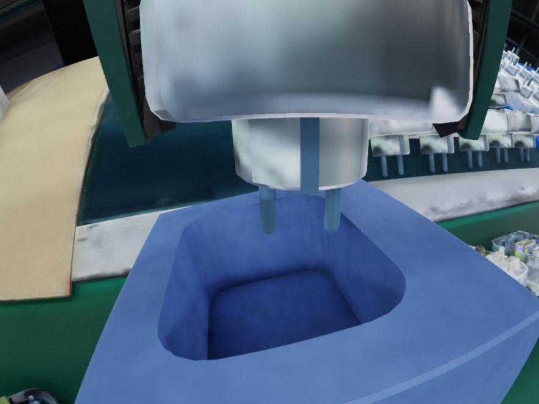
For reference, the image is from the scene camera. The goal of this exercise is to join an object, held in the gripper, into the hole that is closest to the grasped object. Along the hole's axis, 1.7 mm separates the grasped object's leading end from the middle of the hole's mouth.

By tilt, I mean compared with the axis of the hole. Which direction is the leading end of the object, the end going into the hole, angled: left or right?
left
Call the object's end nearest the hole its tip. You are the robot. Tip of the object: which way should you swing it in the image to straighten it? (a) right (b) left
a
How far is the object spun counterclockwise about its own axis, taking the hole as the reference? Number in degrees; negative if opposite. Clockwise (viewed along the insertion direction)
-9
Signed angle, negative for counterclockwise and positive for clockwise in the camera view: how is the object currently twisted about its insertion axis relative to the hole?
9°
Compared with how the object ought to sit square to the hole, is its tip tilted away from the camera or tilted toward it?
Away from the camera
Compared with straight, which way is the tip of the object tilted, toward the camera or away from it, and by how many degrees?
Away from the camera, 2°
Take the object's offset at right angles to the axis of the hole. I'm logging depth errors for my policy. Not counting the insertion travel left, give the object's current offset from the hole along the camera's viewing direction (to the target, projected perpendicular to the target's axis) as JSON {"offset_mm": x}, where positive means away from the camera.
{"offset_mm": 1}
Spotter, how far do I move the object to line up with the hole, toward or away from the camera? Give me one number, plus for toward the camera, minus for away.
+1 mm
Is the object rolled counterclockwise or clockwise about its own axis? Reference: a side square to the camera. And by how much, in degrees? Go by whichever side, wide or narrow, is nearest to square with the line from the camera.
Counterclockwise, 6°
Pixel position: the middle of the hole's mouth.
(265, 246)
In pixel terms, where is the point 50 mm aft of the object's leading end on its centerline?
(298, 58)
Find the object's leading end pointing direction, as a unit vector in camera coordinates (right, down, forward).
[0.05, 0.89, 0.45]
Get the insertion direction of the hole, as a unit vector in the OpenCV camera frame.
[0.19, 0.89, 0.41]
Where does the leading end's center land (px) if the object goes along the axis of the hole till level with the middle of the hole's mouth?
(301, 237)
